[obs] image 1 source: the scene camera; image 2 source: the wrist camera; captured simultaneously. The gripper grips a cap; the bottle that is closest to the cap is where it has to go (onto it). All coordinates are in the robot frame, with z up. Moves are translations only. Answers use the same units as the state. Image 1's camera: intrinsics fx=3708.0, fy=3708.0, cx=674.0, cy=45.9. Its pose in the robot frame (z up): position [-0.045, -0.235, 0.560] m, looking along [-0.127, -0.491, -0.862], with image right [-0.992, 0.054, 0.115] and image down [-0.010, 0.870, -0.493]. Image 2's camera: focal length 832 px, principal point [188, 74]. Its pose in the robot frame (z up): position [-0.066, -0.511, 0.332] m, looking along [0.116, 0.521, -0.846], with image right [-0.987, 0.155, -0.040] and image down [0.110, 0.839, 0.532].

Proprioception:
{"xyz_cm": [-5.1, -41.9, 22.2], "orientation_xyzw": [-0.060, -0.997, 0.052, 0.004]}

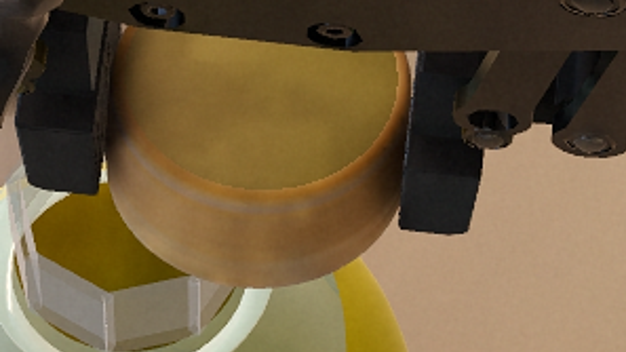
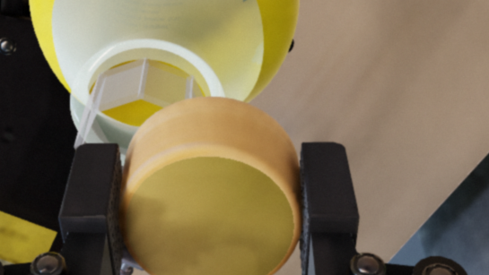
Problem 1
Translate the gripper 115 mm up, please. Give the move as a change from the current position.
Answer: [0.0, 0.0, 11.5]

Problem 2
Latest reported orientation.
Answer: [-0.060, -0.997, 0.052, 0.004]
